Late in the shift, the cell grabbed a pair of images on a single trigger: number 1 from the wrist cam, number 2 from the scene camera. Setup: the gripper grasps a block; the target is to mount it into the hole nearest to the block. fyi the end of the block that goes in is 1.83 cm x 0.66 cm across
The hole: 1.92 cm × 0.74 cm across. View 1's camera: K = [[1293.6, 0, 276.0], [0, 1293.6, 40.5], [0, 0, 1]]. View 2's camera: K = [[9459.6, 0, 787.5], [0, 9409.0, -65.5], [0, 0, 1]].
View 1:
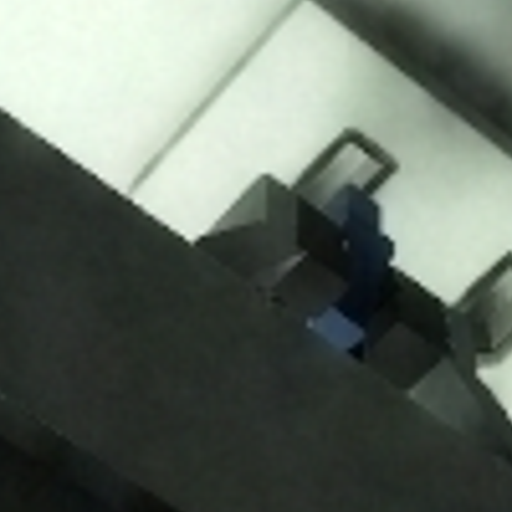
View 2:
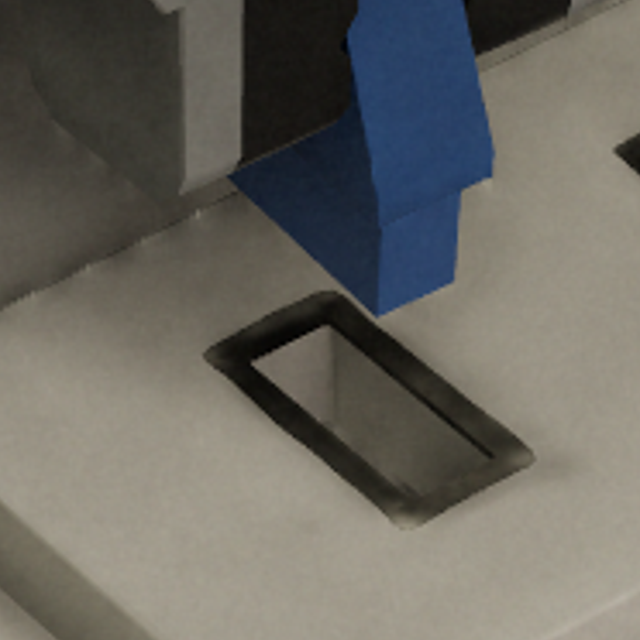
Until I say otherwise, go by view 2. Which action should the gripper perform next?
Tilt the block's back end 3 degrees left, pivoting on its leading end. Shift the block 2.1 mm right. Then push it straight in.
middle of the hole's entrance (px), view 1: x=329, y=192
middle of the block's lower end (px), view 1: x=327, y=230
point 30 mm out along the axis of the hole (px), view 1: x=325, y=290
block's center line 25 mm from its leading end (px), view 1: x=320, y=330
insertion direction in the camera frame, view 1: [0.06, -0.37, 0.93]
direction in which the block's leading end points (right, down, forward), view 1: [0.07, -0.43, 0.90]
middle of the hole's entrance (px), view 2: x=369, y=407
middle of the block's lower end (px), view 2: x=335, y=224
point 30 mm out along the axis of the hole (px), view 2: x=363, y=67
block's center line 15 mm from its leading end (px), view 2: x=344, y=56
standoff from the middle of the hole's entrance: 16.1 mm
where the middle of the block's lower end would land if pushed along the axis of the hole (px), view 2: x=339, y=404
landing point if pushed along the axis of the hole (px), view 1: x=329, y=181
